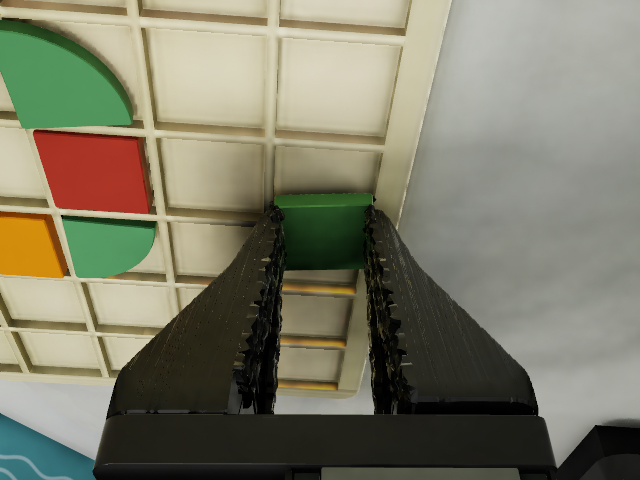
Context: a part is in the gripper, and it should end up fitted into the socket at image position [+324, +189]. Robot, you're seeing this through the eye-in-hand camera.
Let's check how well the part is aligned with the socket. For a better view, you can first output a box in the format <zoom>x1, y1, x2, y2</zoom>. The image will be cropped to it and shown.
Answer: <zoom>200, 60, 470, 330</zoom>
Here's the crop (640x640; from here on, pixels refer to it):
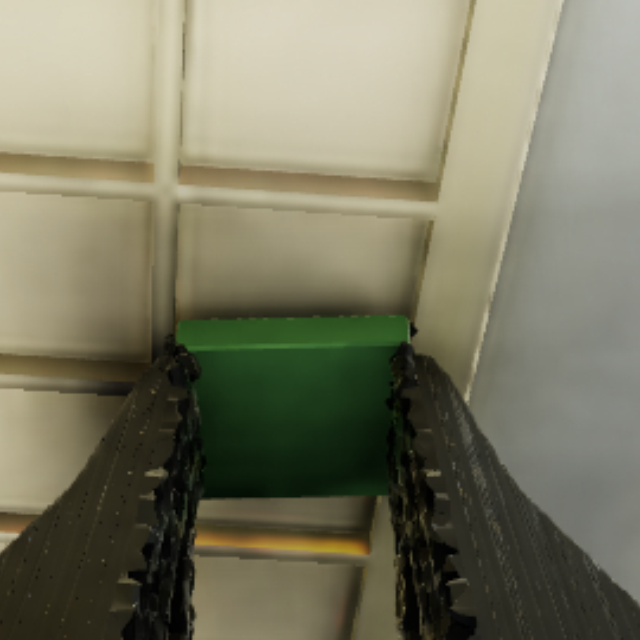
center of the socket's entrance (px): (295,307)
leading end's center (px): (295,396)
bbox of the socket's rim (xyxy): [170, 200, 435, 401]
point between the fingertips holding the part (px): (295,383)
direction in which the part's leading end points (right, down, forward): [0.00, -0.73, 0.68]
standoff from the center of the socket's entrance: 1.4 mm
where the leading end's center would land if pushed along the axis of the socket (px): (296,388)
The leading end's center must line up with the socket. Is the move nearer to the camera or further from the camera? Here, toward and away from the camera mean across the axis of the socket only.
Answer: nearer
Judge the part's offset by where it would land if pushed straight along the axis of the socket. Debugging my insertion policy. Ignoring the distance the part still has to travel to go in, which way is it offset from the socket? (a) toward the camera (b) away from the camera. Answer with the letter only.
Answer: b
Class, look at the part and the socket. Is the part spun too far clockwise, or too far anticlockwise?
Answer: anticlockwise
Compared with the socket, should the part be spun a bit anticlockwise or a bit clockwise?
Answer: clockwise
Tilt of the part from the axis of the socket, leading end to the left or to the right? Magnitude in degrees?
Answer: 1° left
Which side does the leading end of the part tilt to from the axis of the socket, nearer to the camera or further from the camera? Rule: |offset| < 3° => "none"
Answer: none
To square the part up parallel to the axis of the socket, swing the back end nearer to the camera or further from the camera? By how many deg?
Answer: 0°
